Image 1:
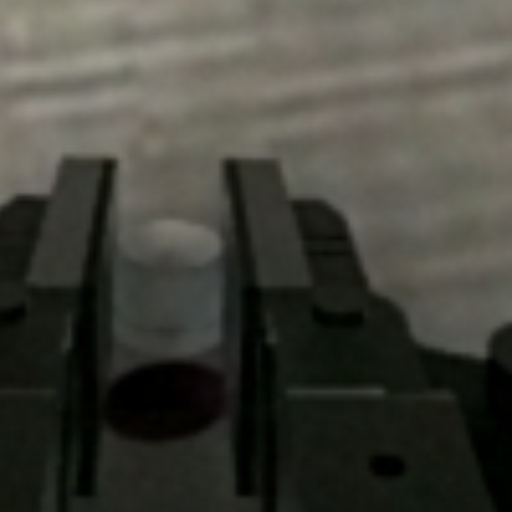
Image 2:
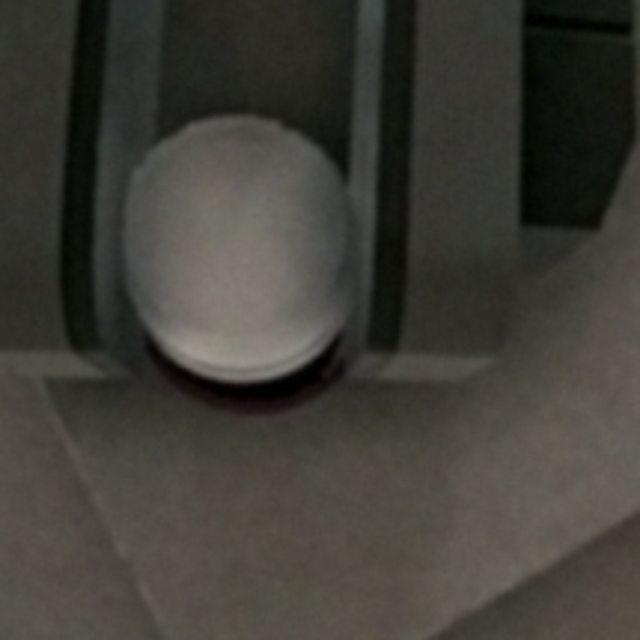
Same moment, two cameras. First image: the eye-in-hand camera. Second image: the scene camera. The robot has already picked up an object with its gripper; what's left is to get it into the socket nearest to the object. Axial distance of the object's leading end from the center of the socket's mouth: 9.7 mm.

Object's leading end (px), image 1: [169, 324]
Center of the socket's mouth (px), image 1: [164, 398]
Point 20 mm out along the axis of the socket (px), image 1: [145, 250]
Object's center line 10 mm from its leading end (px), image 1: [170, 247]
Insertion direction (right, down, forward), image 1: [0.10, 0.96, 0.27]
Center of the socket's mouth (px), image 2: [252, 294]
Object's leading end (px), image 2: [242, 267]
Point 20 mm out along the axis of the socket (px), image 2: [292, 211]
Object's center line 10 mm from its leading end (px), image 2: [236, 224]
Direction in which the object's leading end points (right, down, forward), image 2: [-0.24, 0.19, 0.95]
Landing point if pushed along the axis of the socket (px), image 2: [228, 301]
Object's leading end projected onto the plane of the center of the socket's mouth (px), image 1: [177, 394]
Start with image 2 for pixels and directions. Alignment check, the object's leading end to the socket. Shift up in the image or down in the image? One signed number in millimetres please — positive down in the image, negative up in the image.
-1
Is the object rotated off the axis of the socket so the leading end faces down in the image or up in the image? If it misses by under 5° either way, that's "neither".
neither
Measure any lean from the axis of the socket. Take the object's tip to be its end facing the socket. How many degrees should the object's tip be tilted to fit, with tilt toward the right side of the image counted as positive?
-7°
